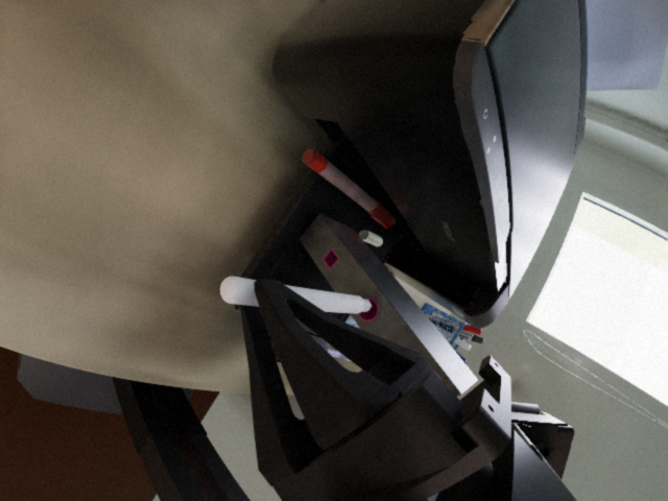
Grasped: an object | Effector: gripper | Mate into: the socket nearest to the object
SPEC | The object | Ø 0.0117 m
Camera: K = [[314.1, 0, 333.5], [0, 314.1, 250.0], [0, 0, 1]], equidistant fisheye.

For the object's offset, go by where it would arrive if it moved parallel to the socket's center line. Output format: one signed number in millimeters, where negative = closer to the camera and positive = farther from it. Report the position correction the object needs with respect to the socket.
2.6
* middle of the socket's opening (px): (367, 309)
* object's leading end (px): (370, 306)
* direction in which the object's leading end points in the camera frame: [0.61, 0.19, 0.77]
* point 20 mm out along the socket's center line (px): (351, 308)
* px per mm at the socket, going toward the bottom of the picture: 1.4
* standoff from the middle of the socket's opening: 0.9 mm
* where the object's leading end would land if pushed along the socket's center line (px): (371, 306)
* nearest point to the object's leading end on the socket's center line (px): (367, 309)
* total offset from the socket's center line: 3.8 mm
